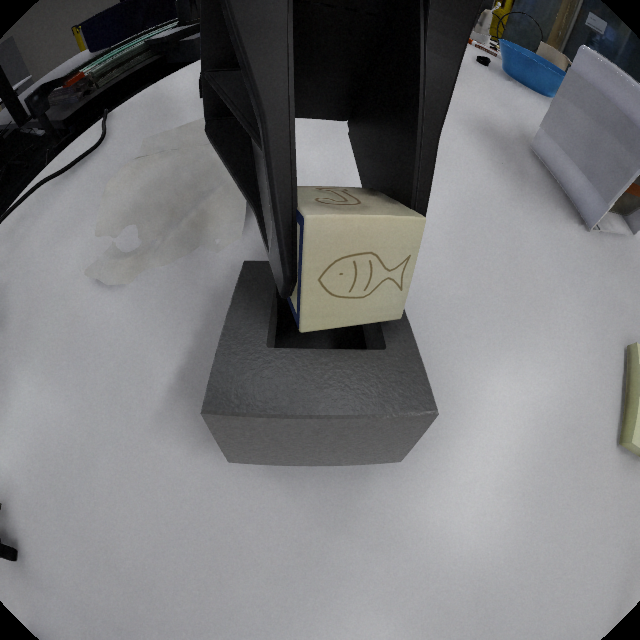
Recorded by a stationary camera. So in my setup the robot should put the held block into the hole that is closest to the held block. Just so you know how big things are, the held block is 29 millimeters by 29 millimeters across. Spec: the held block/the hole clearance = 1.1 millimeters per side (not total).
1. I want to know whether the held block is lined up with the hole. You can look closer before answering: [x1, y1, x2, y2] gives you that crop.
[190, 110, 470, 390]
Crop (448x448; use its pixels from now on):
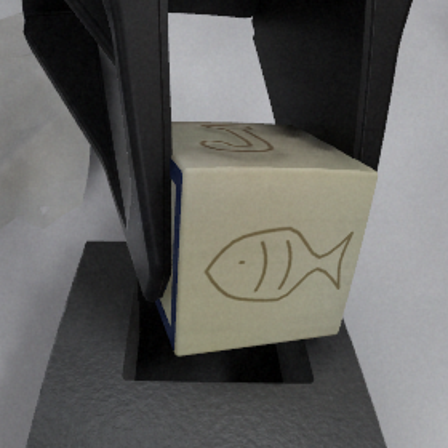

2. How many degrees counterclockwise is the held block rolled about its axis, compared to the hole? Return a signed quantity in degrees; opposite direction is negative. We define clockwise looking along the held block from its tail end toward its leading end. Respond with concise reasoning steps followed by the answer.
Across its leading end, its midline runs from [155, 306] to [303, 291]
Matched to the hole, that would run from [153, 294] to [309, 301]
So it's rolled about 15° counterclockwise
So: 15

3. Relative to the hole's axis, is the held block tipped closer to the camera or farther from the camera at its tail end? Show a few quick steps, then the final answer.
If it were straight, the held block would be seen about 52° from end-on
It's seen about 58° from end-on
Its tail end leans 58 - 52 = 6° farther from the camera, so its leading end points closer to the camera
So: farther

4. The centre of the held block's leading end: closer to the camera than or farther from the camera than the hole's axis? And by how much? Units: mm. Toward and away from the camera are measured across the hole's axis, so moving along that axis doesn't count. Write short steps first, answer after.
Leading end at [233, 298], hole at [215, 318]
Gap along the axis ≈ 2.9 mm
Pushed straight in, it lands at [231, 310]
Its miss has a component of 9.7 px farther from the camera
Scale that way ≈ 3.46 px/mm
Offset = 9.7 / 3.46 = 2.8 mm
So: 2.8 mm farther

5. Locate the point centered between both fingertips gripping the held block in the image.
[259, 279]

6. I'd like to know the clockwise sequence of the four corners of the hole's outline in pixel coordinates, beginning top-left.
[137, 267], [286, 272], [315, 383], [121, 380]

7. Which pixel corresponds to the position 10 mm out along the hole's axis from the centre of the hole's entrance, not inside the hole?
[220, 273]

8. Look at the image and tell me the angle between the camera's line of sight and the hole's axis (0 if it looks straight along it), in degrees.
50

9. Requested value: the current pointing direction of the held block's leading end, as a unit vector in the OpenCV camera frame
[-0.07, 0.79, 0.60]

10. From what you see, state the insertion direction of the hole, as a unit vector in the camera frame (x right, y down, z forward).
[-0.06, 0.73, 0.68]

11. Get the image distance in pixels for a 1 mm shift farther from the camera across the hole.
3.5

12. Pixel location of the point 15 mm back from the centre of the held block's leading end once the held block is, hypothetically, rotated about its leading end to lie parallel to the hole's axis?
[241, 226]
